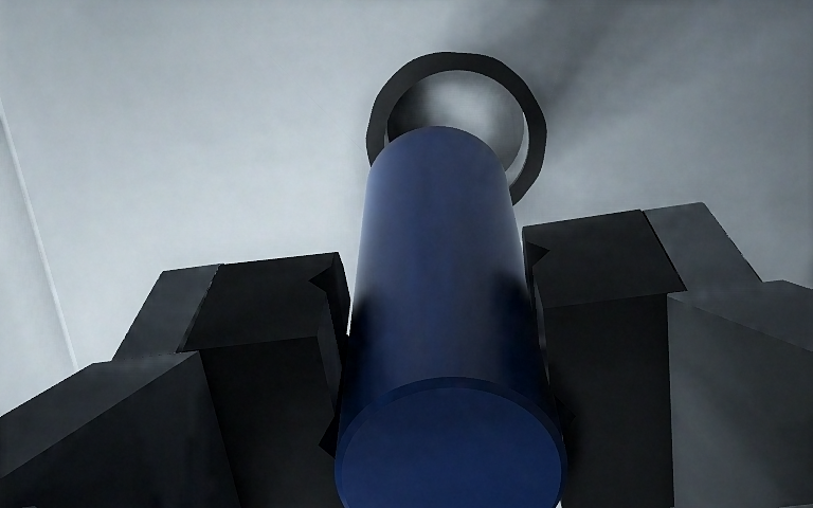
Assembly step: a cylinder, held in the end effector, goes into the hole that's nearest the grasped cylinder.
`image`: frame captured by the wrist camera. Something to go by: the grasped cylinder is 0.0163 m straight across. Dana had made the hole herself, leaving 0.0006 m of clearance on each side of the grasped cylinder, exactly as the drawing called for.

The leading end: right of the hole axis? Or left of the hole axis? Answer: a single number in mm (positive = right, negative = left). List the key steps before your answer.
Leading end at [436, 191], hole at [456, 142]
Gap along the axis ≈ 9.3 mm
Pushed straight in, it lands at [436, 169]
Its miss has a component of 19.5 px left
Scale that way ≈ 8.11 px/mm
Offset = 19.5 / 8.11 = 2.4 mm
Answer: -2.4
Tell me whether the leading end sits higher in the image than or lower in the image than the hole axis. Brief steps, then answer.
Leading end at [436, 191], hole at [456, 142]
Gap along the axis ≈ 9.3 mm
Pushed straight in, it lands at [436, 169]
Its miss has a component of 27.4 px down in the image
Scale that way ≈ 7.87 px/mm
Offset = 27.4 / 7.87 = 3.5 mm
Answer: Lower
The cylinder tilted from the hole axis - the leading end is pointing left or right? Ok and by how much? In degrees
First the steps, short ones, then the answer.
Leading end at [436, 191]
30 mm back along its center line: [443, 328]
If it were straight, that would be at [436, 292]
The difference has a component of 7.5 px right
At about 11.52 px/mm, that's 7.5 / 11.52 = 0.7 mm
Its rear end leans asin(0.7 / 30) = 1° that way, so its leading end points left
Answer: 1° left
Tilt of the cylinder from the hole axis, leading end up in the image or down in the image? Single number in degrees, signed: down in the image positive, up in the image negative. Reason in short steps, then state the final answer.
Leading end at [436, 191]
30 mm back along its center line: [443, 328]
If it were straight, that would be at [436, 292]
The difference has a component of 36.8 px down in the image
At about 10.55 px/mm, that's 36.8 / 10.55 = 3.5 mm
Its rear end leans asin(3.5 / 30) = 7° that way, so its leading end points up in the image
Answer: -7
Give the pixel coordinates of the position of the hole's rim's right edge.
[529, 143]
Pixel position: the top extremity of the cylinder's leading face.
[437, 124]
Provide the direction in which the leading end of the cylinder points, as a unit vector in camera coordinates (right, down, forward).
[0.01, -0.46, 0.89]
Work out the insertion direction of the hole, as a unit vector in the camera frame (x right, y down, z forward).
[0.03, -0.35, 0.94]
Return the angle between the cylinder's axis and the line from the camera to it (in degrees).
24
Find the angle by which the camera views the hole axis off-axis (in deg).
14
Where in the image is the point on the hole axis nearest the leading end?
[458, 162]
